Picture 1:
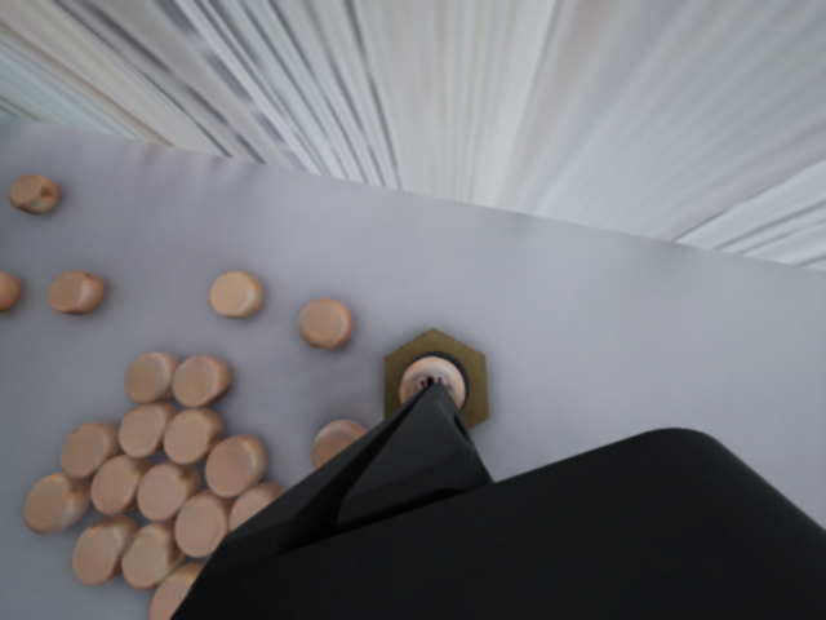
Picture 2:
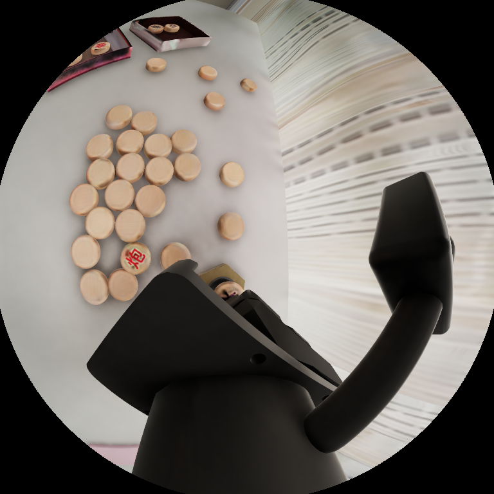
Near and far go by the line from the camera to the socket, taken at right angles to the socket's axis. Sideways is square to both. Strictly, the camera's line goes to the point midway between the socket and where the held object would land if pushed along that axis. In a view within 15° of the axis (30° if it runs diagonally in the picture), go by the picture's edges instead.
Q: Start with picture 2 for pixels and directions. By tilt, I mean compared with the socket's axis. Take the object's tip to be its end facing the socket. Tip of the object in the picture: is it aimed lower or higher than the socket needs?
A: higher
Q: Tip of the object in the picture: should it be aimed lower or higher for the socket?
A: lower
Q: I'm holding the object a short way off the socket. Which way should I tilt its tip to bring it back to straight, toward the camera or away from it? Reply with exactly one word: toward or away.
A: toward
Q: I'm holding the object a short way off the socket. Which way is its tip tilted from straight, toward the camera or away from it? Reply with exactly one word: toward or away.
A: away
